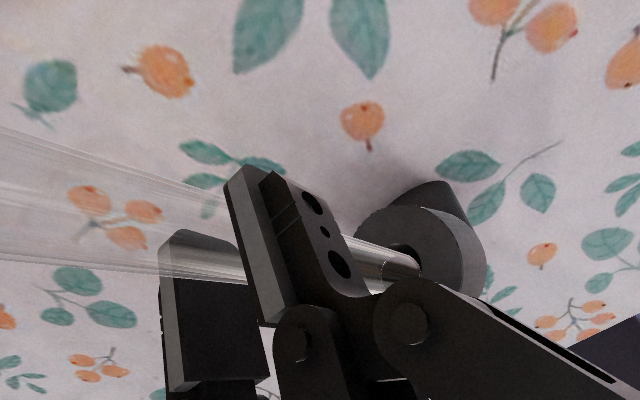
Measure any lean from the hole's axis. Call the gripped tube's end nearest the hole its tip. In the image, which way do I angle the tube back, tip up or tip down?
Tip up

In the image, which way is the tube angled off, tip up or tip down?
Tip down

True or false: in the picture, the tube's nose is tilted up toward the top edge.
False

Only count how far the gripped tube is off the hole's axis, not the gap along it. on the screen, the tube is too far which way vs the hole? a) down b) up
a

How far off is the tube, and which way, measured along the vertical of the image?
4.3 mm toward the bottom

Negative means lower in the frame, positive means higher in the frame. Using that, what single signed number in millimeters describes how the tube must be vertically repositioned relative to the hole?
+4.3 mm

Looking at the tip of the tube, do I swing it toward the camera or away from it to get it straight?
Toward

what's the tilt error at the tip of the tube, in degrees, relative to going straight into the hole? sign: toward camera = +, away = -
-2°

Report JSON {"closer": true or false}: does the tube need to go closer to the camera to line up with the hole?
{"closer": false}

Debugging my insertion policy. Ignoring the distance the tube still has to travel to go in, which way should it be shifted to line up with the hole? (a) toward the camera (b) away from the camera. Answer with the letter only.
b

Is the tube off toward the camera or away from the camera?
toward the camera
